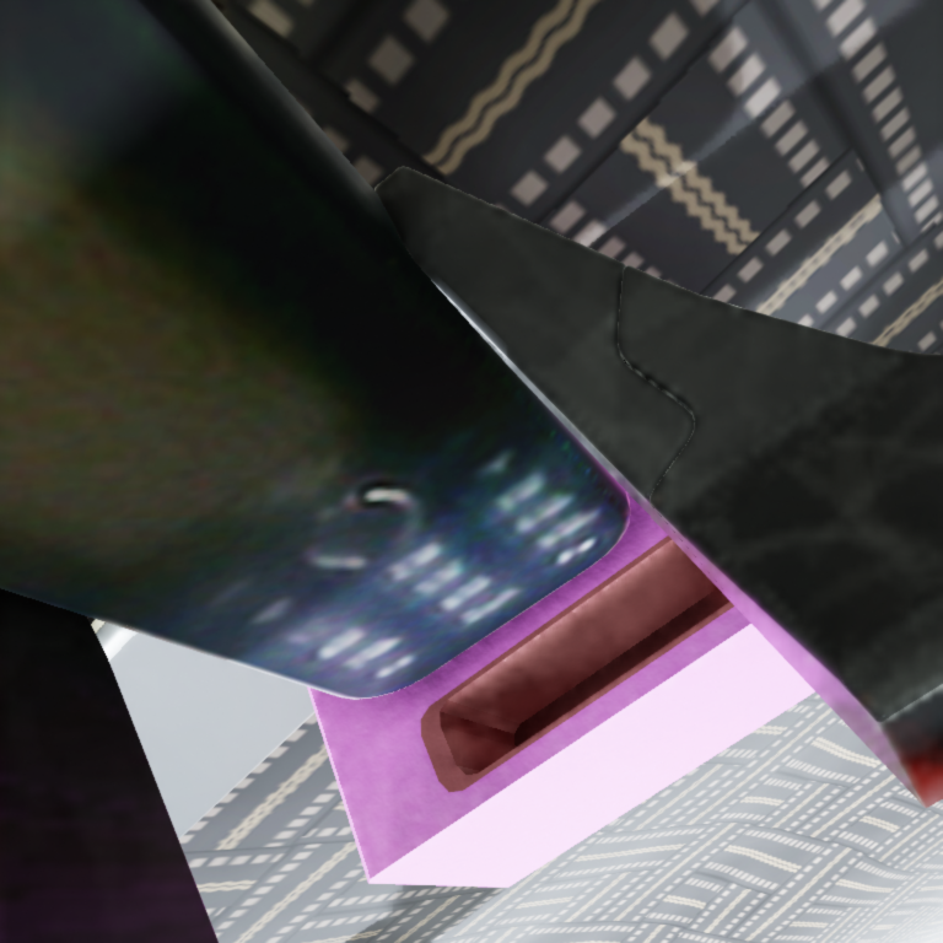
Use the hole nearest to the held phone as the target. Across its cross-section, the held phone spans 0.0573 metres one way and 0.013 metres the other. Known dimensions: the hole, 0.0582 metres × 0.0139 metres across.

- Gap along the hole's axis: 4 mm
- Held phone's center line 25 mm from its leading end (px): (423, 549)
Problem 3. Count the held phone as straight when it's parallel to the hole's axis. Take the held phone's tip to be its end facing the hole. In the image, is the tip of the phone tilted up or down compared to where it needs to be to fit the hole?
down
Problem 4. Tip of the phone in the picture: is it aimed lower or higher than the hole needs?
lower
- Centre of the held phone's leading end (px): (497, 595)
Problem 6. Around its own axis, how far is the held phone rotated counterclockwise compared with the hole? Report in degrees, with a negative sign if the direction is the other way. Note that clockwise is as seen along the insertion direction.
-1
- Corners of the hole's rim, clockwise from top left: (433, 709), (713, 510), (763, 578), (463, 783)
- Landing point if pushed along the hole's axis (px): (508, 601)
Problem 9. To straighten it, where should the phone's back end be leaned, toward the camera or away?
It should be leaned away from the camera.
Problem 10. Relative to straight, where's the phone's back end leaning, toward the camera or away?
It's leaning toward the camera.
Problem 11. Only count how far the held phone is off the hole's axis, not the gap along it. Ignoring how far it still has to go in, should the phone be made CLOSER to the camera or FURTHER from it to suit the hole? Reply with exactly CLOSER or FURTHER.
CLOSER
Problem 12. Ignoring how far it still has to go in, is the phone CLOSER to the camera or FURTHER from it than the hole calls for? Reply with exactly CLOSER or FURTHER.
FURTHER
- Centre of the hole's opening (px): (586, 649)
